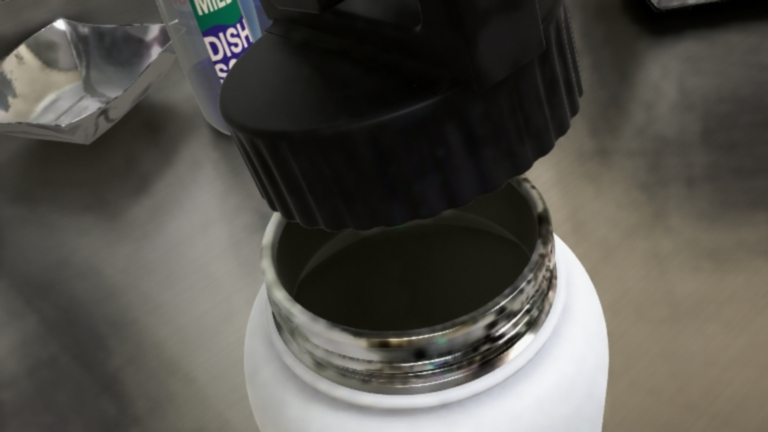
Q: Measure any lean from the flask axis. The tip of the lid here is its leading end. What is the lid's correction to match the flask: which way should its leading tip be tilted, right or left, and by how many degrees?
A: Left, 11 degrees
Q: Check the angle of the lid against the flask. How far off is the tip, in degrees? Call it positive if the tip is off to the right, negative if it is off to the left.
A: +11°
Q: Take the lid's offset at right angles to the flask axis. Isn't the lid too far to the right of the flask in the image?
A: Yes
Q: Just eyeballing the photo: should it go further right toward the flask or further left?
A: It should go further left.
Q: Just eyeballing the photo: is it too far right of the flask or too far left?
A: It's too far right.
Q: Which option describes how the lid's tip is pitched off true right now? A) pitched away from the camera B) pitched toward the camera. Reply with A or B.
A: B
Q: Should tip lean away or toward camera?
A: away
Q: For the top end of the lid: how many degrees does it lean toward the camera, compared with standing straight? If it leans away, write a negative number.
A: -4°
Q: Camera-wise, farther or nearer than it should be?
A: Farther
